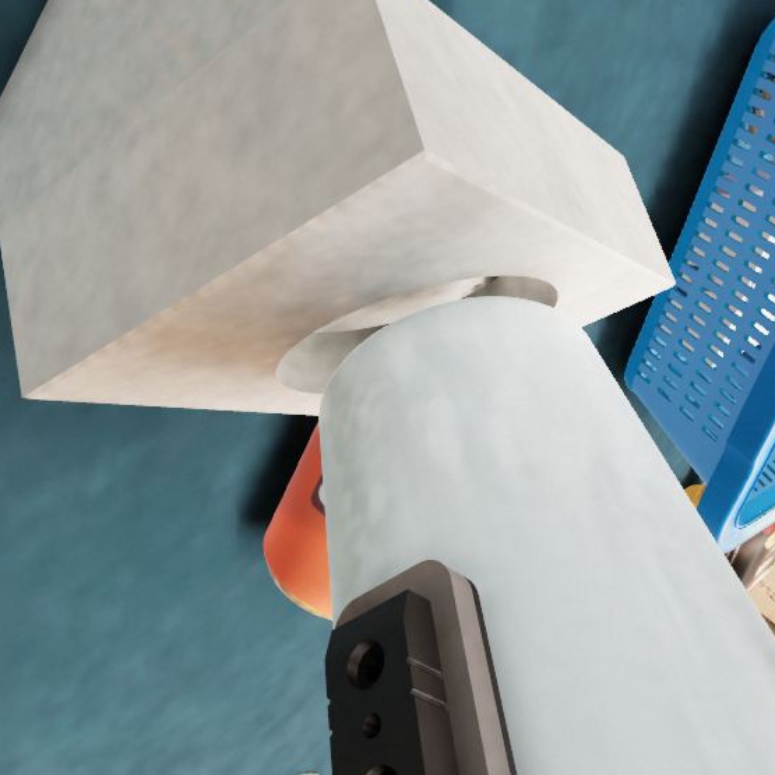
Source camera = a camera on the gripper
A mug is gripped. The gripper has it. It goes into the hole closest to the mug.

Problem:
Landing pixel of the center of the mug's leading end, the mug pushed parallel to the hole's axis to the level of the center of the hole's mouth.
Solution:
(438, 335)

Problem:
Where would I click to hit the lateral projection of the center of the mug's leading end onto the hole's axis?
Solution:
(435, 399)

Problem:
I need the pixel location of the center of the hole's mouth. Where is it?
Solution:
(418, 341)

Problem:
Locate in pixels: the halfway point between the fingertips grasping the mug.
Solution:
(430, 648)

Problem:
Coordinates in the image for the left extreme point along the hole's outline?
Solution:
(280, 383)

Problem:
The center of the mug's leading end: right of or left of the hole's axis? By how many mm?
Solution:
right, 4.9 mm

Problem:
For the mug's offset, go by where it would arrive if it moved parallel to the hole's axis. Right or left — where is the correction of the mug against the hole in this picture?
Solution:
Left

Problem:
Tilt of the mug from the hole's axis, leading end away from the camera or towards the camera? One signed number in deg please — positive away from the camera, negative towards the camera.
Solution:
24

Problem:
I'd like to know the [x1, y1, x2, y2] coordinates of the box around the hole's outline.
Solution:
[276, 276, 556, 393]

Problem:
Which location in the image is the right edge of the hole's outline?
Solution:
(557, 299)

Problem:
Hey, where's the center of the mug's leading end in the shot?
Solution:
(456, 393)
